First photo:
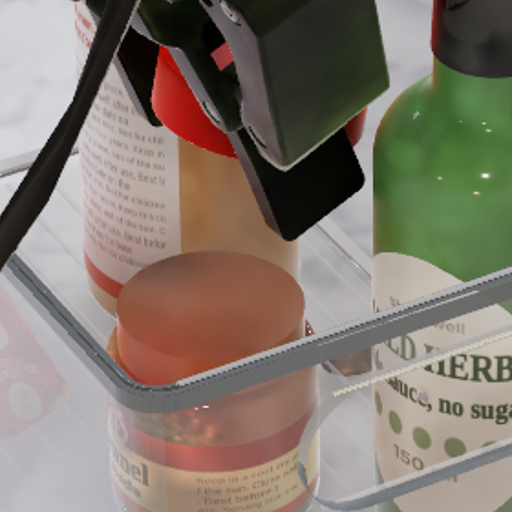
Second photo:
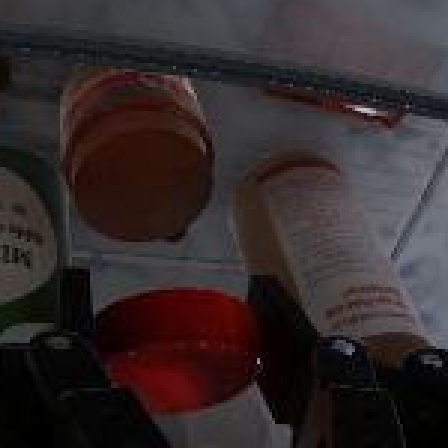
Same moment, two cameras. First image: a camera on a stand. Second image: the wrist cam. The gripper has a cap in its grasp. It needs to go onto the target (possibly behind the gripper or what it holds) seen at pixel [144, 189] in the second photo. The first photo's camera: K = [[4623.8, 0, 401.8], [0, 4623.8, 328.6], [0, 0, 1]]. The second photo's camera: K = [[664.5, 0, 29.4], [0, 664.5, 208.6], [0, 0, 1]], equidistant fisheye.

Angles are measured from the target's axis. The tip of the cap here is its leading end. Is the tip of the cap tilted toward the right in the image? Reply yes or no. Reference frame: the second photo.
yes
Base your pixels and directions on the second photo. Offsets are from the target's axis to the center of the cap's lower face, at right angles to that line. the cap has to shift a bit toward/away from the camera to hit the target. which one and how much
toward, 15.7 mm
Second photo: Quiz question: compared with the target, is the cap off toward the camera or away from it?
Away from it
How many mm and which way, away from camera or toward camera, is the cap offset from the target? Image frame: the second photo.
15.7 mm away from the camera.
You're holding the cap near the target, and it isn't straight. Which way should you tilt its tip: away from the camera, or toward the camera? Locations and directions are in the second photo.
away
